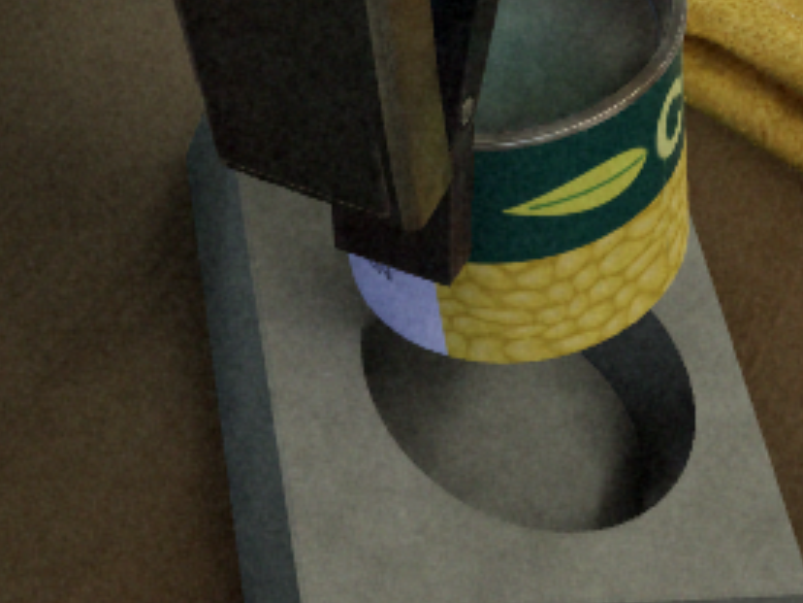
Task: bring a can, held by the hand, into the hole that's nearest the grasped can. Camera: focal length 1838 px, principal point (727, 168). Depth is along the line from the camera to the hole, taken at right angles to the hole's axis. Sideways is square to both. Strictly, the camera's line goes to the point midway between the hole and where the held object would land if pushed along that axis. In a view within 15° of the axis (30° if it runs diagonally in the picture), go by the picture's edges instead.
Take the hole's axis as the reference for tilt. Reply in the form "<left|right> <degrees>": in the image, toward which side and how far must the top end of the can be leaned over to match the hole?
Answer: right 25

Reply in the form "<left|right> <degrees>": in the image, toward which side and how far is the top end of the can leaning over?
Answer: left 25

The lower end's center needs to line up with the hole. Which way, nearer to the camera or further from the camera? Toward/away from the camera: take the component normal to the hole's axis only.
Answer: nearer

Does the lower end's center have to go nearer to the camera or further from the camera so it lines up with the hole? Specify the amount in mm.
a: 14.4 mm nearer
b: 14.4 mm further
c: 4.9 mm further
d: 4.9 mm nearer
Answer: a

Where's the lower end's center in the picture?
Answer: (520, 232)

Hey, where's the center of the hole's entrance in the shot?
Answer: (534, 373)

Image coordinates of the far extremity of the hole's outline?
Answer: (599, 265)

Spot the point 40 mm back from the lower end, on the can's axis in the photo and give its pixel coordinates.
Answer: (499, 77)

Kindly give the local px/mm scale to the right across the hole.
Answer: 5.3

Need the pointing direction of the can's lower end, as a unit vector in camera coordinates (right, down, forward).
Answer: [0.01, 0.70, 0.71]

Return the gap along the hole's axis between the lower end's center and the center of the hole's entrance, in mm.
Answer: 15.4 mm

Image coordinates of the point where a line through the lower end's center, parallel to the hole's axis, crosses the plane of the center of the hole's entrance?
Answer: (491, 280)
